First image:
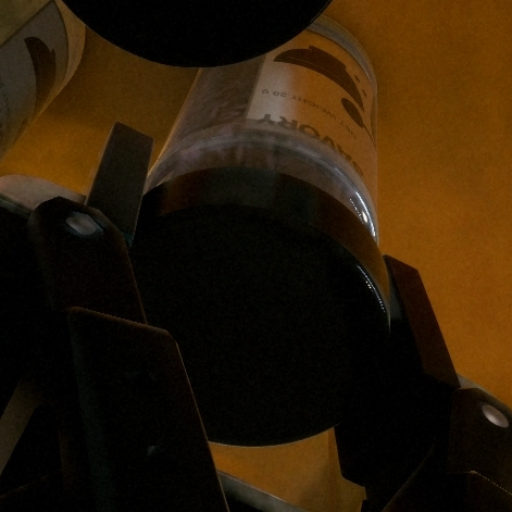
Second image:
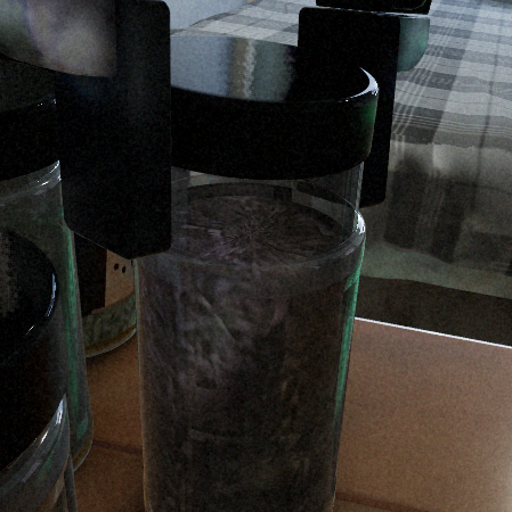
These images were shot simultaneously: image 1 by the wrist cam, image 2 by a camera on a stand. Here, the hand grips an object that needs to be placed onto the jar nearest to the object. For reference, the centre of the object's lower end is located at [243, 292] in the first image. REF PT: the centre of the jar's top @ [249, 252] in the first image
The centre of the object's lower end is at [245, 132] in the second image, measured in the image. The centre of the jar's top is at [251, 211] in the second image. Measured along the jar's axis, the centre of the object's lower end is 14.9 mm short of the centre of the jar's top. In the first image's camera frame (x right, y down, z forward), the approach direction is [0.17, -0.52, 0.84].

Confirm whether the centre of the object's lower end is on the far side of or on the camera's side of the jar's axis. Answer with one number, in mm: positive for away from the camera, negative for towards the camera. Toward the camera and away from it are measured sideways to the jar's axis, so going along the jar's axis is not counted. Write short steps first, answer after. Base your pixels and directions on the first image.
The first image: leading end at [243, 292], jar at [249, 252]
The second image: leading end at [245, 132], jar at [251, 211]
Let g be the gap along the axis, d the offset away from the first image's camera, and s the offset to the right in the first image
s ≈ 0.4 mm
In the first image it looks 6.3 mm out along the axis: 0.53 g + 0.85 d = 6.3
In the second image it looks 14.1 mm out along the axis: 0.91 g - 0.22 d + 0.35 s = 14.1
Solving: g = 14.9 mm, d = -1.9 mm
Answer: -1.9
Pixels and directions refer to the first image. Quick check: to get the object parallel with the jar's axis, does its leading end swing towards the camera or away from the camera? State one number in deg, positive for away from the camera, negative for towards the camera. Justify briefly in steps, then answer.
If it were straight, the object would be seen about 35° from end-on
It's seen about 37° from end-on
Its tail end leans 37 - 35 = 2° away from the camera, so its leading end points towards the camera
Answer: 2
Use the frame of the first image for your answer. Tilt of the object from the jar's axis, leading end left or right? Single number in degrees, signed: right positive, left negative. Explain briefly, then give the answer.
Leading end at [243, 292]
10 mm back along its center line: [235, 331]
If it were straight, that would be at [234, 329]
The difference has a component of 1.2 px right
At about 6.76 px/mm, that's 1.2 / 6.76 = 0.2 mm
Its tail end leans asin(0.2 / 10) = 1° that way, so its leading end points left
Answer: -1
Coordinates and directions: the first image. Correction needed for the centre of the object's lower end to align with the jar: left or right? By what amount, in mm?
Left, 0.4 mm
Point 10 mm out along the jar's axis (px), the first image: [242, 284]
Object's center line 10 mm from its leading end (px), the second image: [249, 76]
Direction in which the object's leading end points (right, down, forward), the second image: [-0.15, 0.87, 0.47]
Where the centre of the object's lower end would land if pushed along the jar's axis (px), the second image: [243, 208]
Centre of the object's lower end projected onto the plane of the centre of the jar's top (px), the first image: [254, 243]
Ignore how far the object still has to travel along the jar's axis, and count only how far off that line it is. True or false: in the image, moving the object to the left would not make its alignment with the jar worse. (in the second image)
False
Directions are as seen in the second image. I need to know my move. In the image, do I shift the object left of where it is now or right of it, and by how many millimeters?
Right of it, 1.4 mm
